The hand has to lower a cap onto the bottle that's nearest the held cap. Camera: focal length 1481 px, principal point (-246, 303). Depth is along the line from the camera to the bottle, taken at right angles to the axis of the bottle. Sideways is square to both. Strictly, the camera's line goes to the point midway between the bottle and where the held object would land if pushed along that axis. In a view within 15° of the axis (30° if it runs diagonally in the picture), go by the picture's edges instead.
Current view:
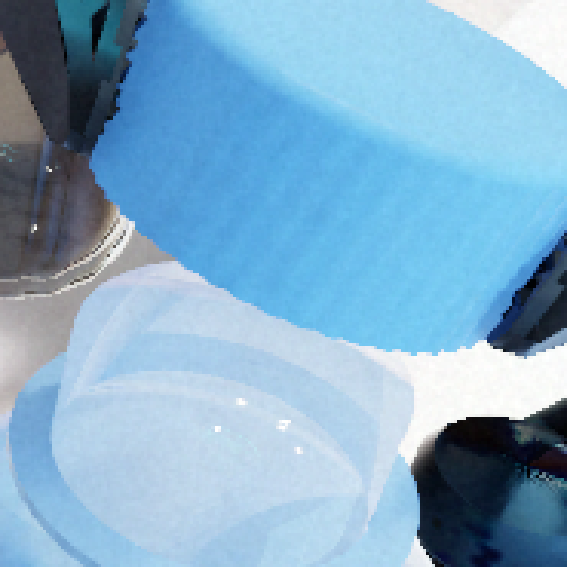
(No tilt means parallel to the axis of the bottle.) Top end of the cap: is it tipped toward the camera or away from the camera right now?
away
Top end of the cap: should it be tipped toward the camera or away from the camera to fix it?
toward
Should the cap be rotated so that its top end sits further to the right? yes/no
no
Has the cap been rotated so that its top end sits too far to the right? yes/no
yes
